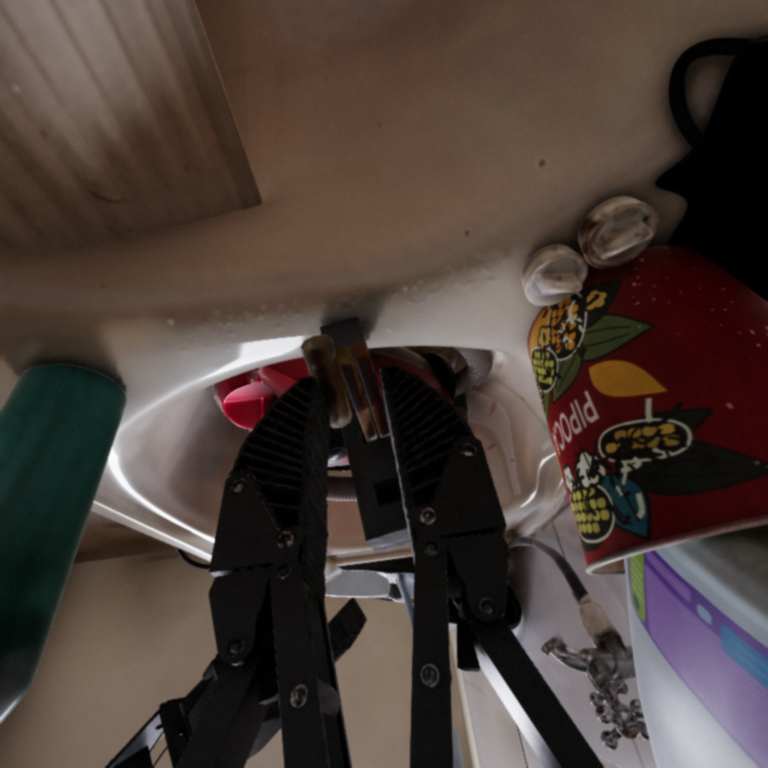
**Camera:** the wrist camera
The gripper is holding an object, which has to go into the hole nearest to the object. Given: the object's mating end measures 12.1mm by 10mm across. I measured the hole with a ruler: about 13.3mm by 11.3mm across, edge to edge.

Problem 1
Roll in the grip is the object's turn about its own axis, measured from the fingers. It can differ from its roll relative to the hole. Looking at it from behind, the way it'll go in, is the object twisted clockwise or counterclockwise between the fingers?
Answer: counterclockwise
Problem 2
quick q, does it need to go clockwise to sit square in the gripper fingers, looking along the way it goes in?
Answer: yes
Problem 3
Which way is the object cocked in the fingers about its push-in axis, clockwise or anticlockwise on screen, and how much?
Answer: anticlockwise, 7°
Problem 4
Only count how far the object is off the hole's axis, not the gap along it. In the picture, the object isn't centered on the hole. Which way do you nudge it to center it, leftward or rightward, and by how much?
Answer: Leftward, 2 mm
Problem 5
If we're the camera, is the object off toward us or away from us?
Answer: toward us
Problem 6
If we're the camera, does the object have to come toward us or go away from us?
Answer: away from us
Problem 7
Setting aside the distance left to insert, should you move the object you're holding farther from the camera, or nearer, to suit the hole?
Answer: Farther
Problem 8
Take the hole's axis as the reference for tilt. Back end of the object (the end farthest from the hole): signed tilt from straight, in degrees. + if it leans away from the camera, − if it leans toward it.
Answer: 6°
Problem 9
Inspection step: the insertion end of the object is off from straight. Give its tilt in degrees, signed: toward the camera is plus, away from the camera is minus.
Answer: 6°
